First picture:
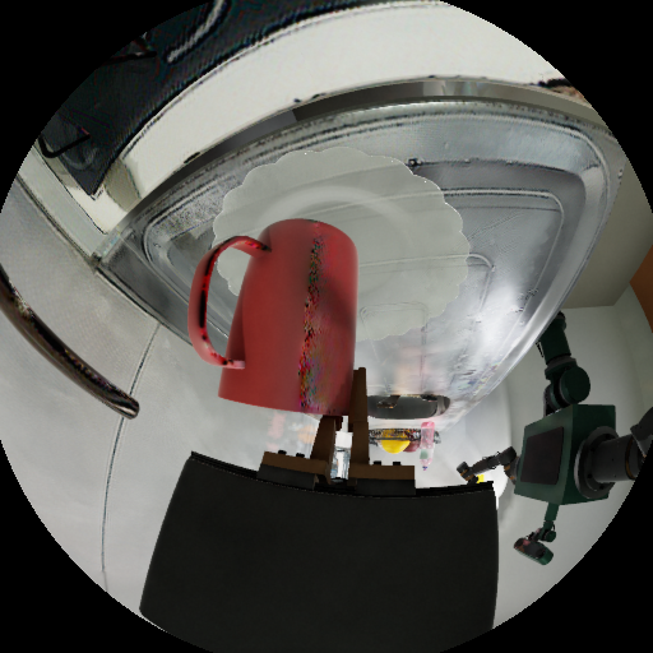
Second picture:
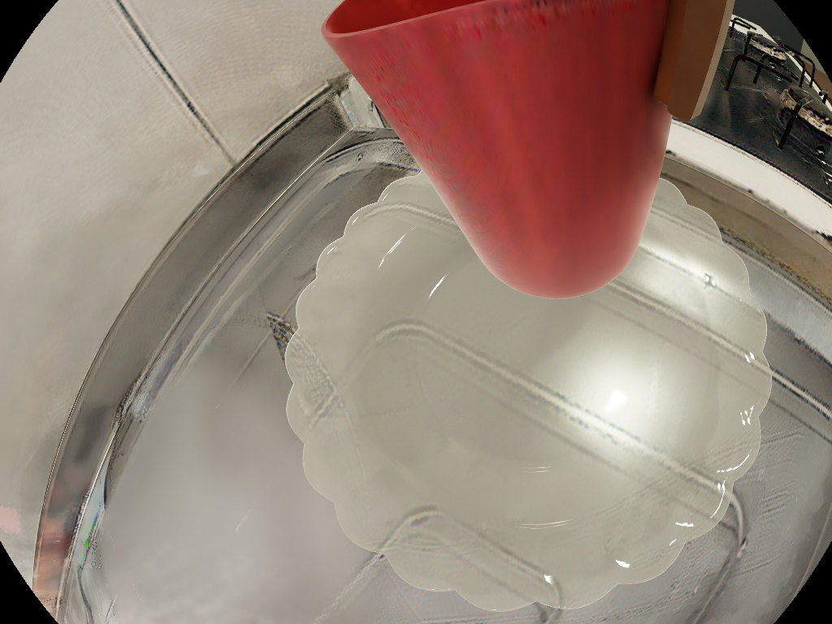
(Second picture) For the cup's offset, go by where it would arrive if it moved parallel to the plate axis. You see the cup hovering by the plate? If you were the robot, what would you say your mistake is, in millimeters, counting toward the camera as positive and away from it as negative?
-40.6 mm
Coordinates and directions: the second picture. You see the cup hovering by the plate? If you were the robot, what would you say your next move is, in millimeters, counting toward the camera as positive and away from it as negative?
+40.6 mm
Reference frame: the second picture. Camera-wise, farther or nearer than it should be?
Farther
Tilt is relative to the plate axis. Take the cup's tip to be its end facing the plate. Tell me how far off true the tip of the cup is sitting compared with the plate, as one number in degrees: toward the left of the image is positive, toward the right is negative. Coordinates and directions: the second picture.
-7°
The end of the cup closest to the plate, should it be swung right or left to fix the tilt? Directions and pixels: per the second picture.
It should be swung left.
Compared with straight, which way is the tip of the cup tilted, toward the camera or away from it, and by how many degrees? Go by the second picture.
Away from the camera, 9°
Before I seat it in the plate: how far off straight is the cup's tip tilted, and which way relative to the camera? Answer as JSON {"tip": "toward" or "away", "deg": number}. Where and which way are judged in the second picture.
{"tip": "away", "deg": 9}
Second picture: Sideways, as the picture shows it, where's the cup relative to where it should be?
Too far right
